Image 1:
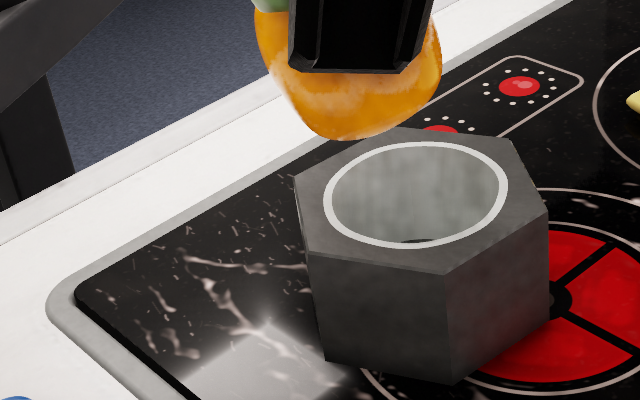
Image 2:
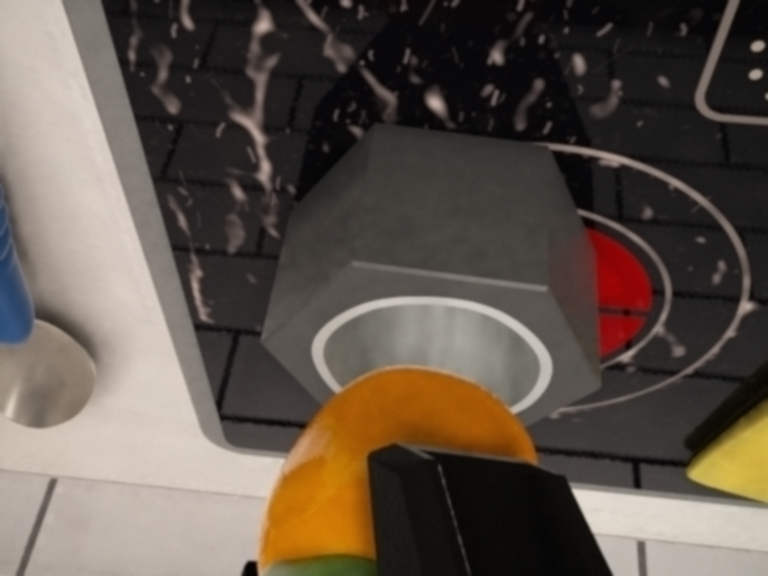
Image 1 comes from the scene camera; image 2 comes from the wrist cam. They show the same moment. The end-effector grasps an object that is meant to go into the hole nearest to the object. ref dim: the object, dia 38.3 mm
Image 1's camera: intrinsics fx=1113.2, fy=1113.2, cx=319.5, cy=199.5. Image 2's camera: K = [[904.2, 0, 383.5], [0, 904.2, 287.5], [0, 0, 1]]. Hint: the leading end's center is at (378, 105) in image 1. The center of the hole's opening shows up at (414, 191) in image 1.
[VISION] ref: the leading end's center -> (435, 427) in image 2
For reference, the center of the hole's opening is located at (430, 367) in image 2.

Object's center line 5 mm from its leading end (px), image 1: (370, 88)
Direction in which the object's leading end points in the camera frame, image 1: [0.39, 0.77, 0.51]
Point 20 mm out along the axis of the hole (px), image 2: (420, 467)
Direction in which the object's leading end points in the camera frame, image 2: [0.30, -0.63, 0.72]
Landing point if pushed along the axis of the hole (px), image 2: (443, 333)
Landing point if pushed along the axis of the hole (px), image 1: (385, 171)
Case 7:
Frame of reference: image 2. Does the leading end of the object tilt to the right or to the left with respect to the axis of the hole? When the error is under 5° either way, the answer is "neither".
Right
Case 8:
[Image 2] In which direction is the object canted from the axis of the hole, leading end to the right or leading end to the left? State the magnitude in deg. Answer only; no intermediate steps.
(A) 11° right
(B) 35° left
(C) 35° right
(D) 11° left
A
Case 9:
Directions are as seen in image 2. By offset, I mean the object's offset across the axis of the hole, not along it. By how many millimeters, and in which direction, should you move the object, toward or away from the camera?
11.2 mm away from the camera
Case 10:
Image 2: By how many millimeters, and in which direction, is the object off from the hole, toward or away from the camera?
11.2 mm toward the camera
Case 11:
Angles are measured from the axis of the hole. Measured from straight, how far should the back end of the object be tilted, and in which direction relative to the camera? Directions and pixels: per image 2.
11°, away from the camera
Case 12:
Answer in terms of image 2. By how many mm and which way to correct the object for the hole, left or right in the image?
1.8 mm left
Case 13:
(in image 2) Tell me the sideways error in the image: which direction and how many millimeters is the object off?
Right, 1.8 mm
